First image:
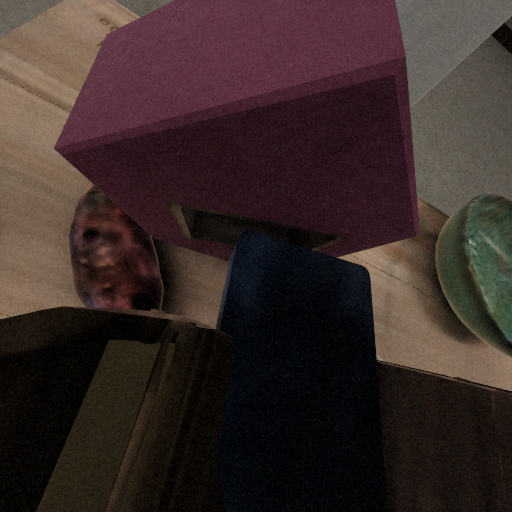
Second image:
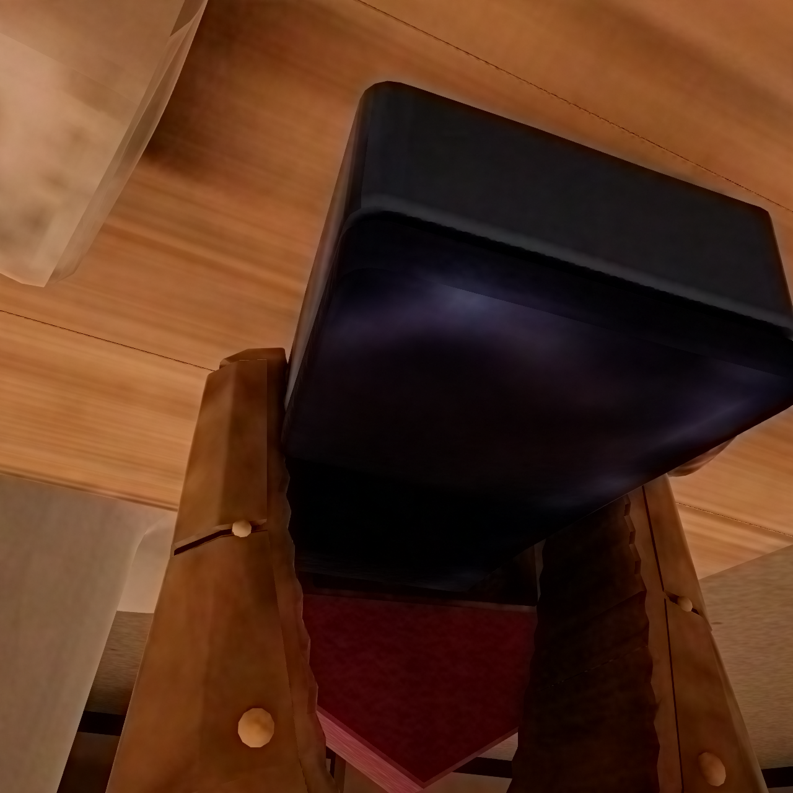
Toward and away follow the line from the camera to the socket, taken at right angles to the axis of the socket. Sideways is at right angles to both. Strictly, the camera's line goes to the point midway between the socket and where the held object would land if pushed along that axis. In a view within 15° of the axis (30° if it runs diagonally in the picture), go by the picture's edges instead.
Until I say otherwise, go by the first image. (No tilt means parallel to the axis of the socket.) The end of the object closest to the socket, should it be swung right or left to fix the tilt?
It should be swung left.
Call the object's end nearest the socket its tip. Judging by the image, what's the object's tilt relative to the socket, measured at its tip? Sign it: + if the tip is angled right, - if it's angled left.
5°
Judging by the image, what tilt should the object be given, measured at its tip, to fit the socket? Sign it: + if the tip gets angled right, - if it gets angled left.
-5°
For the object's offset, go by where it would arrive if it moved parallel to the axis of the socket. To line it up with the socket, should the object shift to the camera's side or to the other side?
the camera's side
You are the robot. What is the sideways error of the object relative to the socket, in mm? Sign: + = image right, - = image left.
+18.2 mm
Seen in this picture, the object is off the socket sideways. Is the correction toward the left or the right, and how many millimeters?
Toward the left, 18.2 mm
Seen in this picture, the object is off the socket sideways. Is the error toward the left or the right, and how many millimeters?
Toward the right, 18.2 mm
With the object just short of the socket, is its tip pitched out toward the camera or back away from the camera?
Back away from the camera
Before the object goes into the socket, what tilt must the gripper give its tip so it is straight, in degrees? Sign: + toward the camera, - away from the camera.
+8°
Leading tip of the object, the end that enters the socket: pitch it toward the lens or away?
Toward the lens
